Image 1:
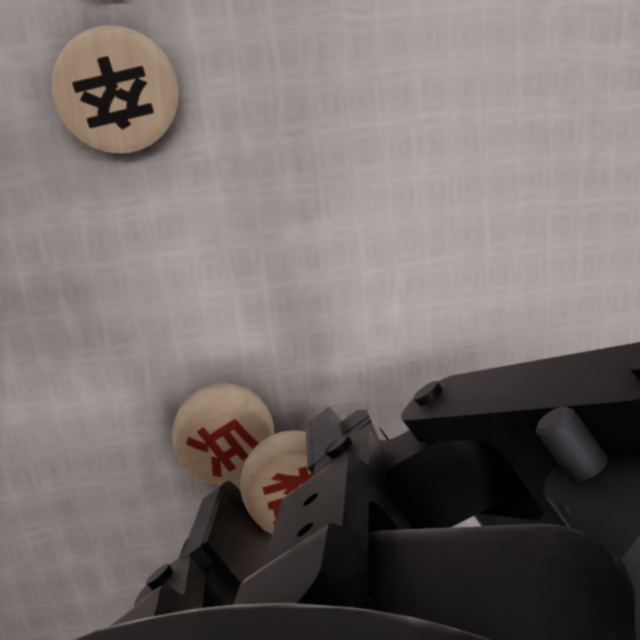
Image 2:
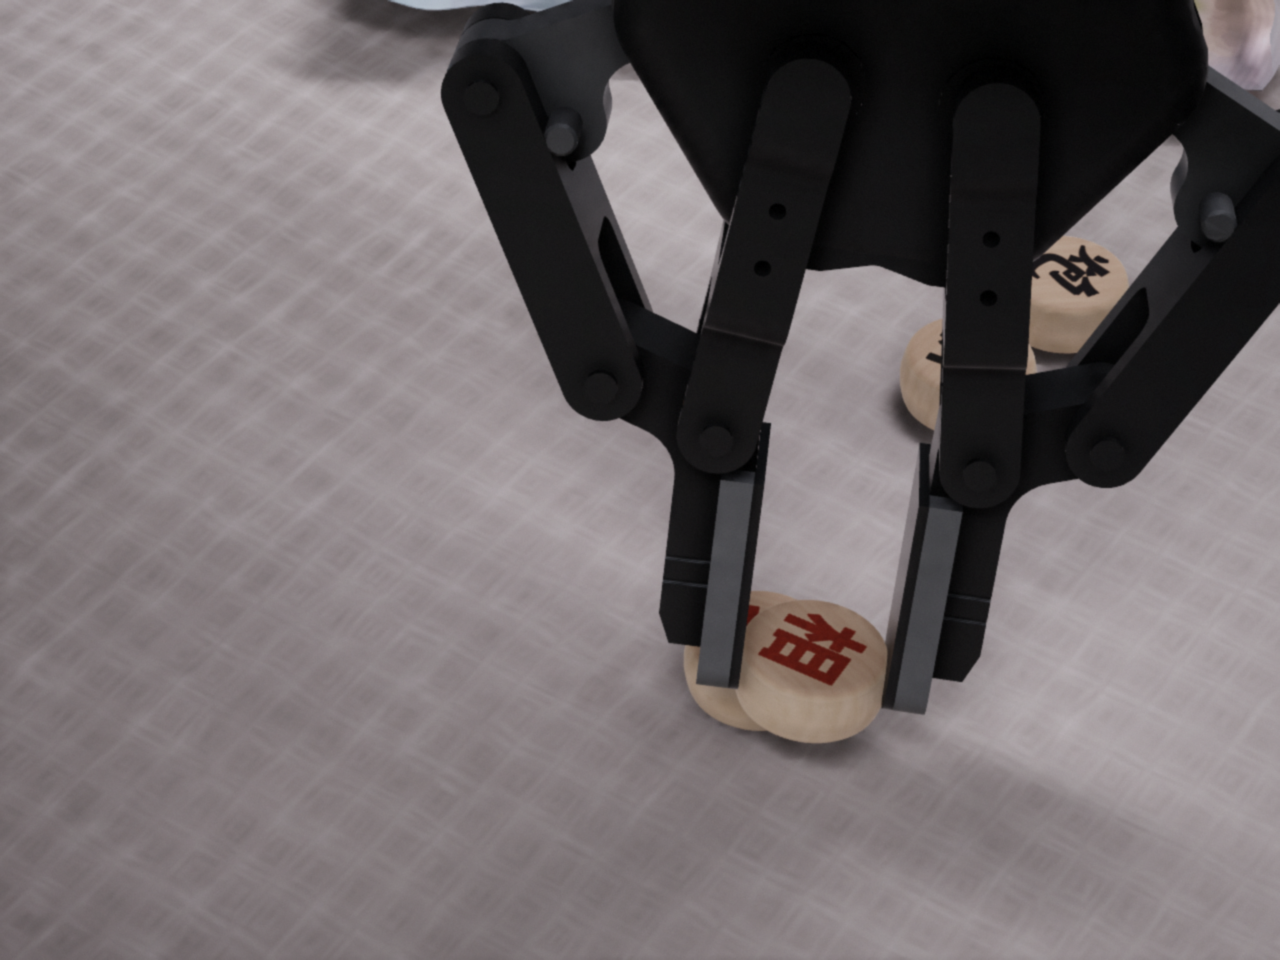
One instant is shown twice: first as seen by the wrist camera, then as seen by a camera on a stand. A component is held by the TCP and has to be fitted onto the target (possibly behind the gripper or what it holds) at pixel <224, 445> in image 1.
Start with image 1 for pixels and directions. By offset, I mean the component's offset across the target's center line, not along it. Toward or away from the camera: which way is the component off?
Away from the camera
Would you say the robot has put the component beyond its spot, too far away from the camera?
Yes
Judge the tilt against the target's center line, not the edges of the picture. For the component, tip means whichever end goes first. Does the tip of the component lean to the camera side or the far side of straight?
It leans to the far side, by 4°.
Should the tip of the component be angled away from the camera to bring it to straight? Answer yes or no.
no
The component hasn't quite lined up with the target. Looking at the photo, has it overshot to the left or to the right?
It has overshot to the right.
